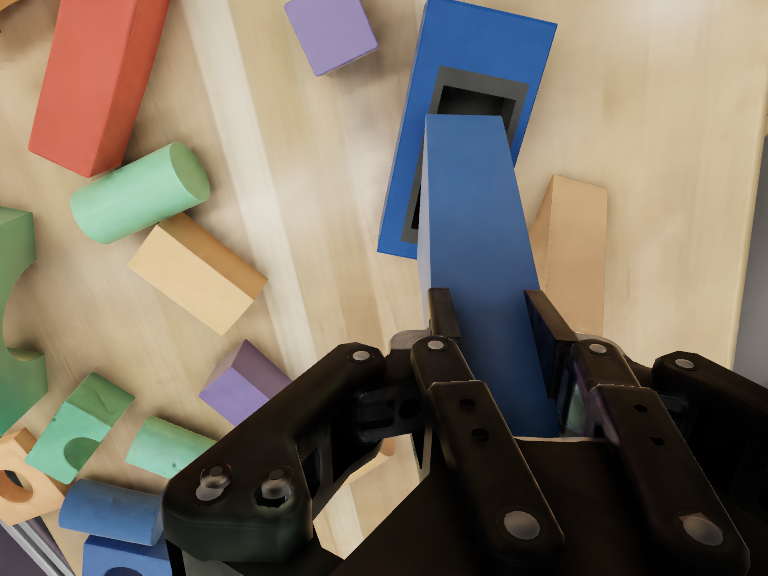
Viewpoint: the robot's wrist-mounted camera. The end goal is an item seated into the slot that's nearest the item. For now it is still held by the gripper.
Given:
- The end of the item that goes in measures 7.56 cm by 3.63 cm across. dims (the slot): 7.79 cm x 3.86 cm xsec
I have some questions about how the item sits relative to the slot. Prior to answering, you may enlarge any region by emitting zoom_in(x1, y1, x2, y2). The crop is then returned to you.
zoom_in(210, 40, 670, 500)
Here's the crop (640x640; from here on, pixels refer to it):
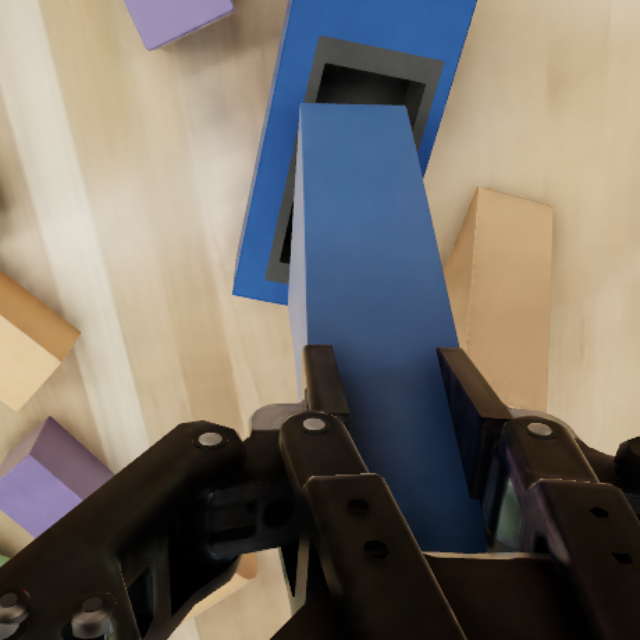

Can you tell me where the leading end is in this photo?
(343, 213)

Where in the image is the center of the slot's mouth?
(348, 177)

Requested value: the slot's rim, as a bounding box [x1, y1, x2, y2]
[278, 61, 426, 279]

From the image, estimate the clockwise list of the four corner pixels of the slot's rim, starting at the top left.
(324, 61), (426, 83), (369, 279), (278, 261)

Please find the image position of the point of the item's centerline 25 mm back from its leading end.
(351, 229)

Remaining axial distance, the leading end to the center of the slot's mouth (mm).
Can't tell exactly when looking along the axis: probably 19 to 49 mm. A side view would settle it.

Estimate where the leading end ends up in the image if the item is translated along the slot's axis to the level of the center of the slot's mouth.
(336, 198)

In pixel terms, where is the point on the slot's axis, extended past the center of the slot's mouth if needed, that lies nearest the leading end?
(356, 190)

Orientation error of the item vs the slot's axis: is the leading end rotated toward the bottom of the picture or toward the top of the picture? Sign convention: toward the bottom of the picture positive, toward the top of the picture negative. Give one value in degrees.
1

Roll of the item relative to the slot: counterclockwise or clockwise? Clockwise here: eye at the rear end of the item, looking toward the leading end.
counterclockwise

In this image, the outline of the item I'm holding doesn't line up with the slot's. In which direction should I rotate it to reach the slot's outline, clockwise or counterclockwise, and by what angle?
Clockwise, 9°.

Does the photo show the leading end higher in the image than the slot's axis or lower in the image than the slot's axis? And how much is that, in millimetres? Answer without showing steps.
8 mm lower
